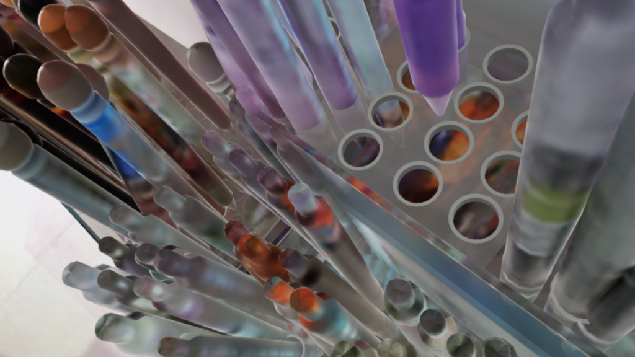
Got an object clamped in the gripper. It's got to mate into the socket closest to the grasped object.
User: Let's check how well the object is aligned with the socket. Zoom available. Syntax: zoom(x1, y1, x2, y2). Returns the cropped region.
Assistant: zoom(350, 0, 520, 170)
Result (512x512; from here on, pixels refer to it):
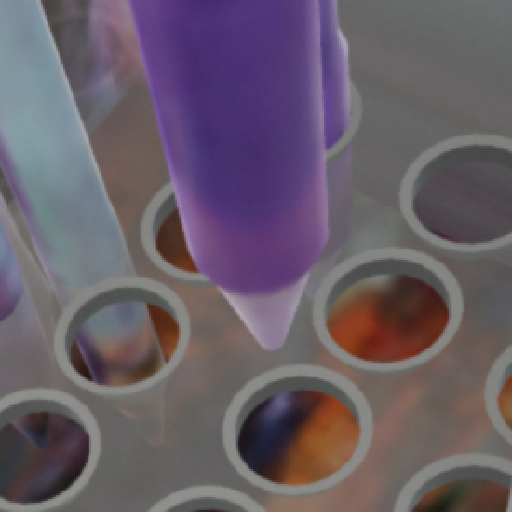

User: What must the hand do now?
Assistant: It's lined up and straight, so push it straight in.
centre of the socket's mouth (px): [296, 428]
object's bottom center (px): [273, 346]
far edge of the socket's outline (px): [288, 375]
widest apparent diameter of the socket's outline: 127 px
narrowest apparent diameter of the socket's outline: 108 px
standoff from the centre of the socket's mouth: 17 mm
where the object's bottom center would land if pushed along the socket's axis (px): [287, 441]
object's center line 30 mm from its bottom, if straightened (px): [238, 116]
